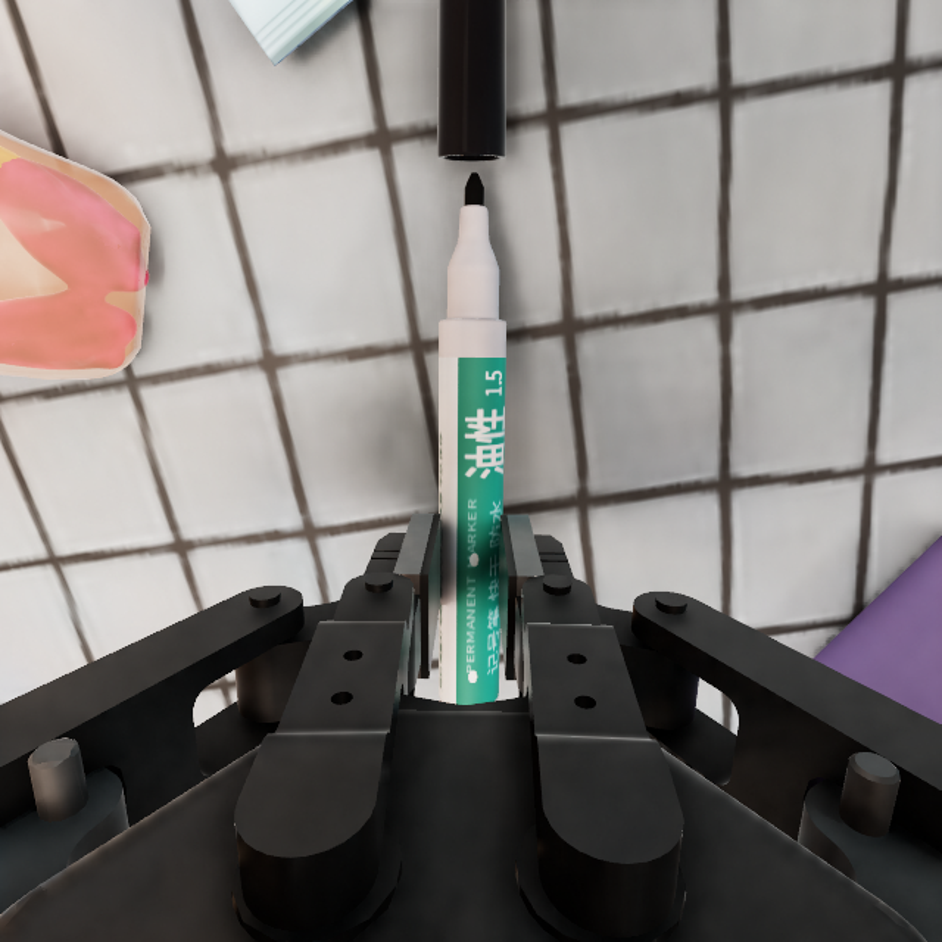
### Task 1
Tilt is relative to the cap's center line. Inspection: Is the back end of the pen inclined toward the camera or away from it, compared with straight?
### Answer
The back end is inclined 10° toward the camera.
